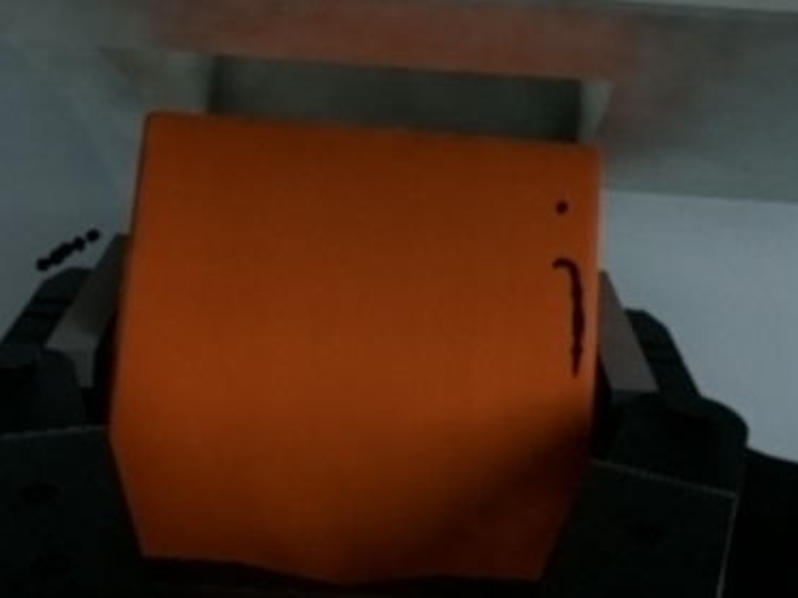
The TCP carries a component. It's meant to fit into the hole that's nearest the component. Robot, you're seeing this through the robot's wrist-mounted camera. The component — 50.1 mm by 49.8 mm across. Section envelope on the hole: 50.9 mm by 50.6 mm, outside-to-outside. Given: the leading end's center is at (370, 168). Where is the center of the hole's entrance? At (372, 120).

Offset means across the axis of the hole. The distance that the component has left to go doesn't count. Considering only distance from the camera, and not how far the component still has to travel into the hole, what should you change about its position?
Move it closer to the camera
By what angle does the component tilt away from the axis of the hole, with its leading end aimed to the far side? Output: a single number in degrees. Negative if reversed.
+1
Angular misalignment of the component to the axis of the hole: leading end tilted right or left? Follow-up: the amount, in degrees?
Left, 1 deg
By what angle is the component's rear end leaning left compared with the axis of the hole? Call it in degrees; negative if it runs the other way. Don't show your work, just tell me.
-1
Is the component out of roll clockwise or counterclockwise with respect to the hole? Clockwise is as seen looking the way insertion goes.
Clockwise
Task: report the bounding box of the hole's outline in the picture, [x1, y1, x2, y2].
[92, 45, 616, 175]
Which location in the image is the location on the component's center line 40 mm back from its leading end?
(343, 500)
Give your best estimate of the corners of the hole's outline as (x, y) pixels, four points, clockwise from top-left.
(92, 45), (616, 81), (576, 175), (201, 148)
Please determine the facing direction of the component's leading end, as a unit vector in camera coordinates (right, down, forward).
[0.07, -0.96, 0.27]
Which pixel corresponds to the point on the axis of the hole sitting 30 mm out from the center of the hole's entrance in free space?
(347, 388)
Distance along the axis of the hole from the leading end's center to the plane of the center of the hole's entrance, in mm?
2.8 mm
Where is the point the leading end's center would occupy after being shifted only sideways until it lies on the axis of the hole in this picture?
(370, 144)
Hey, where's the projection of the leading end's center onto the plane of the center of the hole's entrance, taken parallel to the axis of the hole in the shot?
(372, 147)
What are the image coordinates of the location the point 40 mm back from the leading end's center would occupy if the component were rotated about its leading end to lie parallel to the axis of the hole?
(339, 500)
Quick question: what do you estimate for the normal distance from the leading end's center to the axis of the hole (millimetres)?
16.0 mm
